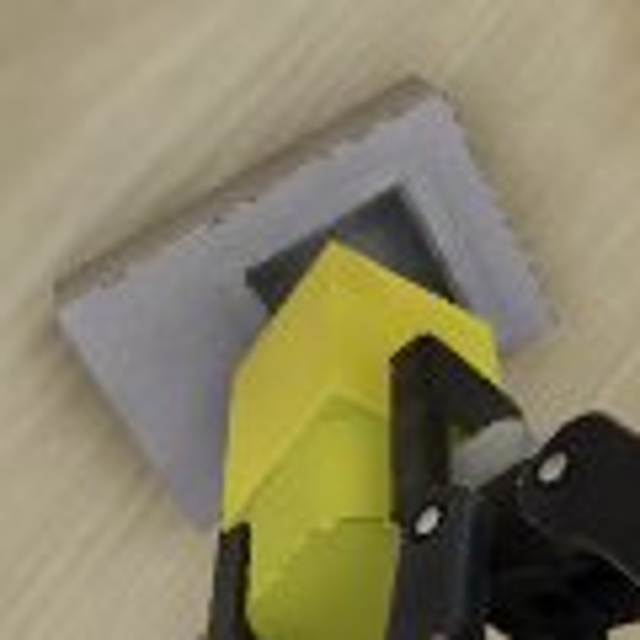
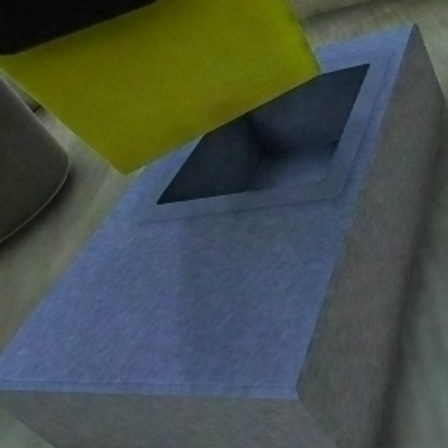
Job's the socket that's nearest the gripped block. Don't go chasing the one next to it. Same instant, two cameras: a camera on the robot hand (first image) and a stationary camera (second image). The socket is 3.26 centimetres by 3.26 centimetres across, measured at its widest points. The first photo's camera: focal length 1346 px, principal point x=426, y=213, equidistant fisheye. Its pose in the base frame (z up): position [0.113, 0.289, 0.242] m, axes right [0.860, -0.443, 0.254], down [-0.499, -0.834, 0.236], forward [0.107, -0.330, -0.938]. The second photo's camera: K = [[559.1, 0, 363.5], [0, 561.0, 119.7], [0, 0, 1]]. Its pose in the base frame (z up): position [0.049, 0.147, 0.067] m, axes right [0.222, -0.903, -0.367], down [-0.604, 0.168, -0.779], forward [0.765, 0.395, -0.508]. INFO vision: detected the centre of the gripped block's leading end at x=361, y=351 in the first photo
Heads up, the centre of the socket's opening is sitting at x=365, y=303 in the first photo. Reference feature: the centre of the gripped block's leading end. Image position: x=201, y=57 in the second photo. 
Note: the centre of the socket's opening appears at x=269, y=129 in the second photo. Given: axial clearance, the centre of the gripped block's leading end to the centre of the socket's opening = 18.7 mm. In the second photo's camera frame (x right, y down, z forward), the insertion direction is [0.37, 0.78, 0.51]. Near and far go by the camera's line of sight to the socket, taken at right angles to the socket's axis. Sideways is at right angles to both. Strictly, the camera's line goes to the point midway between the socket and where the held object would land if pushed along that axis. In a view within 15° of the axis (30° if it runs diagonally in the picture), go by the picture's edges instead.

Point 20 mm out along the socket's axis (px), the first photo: x=391, y=339
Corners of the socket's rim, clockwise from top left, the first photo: x=240, y=273, x=403, y=179, x=483, y=330, x=329, y=421
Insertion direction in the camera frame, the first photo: [-0.25, -0.24, 0.94]
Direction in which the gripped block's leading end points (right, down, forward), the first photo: [-0.06, -0.50, 0.86]
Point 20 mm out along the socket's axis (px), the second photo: x=213, y=33
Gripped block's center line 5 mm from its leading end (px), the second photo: x=184, y=35
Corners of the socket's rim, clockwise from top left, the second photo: x=232, y=94, x=371, y=62, x=323, y=180, x=154, y=205
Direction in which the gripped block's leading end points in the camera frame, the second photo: [0.27, 0.59, 0.76]
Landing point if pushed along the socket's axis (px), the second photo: x=257, y=148
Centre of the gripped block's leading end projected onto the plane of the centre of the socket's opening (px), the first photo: x=339, y=316
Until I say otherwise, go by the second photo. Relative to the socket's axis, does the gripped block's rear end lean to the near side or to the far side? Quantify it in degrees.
19 degrees to the near side
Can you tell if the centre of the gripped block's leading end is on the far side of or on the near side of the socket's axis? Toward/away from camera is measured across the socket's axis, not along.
Near side
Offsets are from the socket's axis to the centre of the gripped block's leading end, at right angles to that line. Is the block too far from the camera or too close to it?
Too close to the camera, by 3.9 mm.
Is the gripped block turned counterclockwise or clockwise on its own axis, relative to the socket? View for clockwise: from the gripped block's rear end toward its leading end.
Counterclockwise
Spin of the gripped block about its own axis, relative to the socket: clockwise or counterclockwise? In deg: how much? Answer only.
31 degrees counterclockwise
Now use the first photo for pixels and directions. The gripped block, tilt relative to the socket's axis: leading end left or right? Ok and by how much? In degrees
11 degrees right
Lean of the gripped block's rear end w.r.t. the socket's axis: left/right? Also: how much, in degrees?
11 degrees left
